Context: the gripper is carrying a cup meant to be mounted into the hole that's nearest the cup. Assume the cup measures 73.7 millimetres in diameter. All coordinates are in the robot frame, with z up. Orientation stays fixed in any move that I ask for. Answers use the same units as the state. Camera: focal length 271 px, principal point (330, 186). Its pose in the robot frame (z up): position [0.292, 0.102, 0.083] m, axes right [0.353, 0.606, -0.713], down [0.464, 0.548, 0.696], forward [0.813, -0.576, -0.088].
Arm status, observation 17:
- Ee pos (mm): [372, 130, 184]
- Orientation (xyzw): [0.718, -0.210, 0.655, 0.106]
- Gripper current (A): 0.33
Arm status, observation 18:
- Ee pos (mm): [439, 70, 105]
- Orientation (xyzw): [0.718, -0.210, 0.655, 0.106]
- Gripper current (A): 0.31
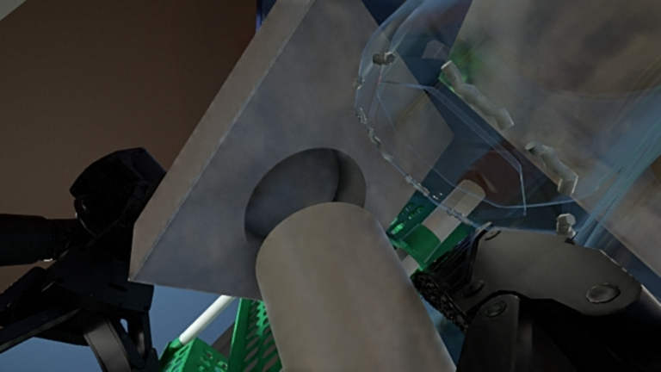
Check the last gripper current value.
0.31 A

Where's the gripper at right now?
[439, 70, 105]

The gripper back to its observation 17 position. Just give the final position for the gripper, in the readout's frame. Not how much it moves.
[372, 130, 184]
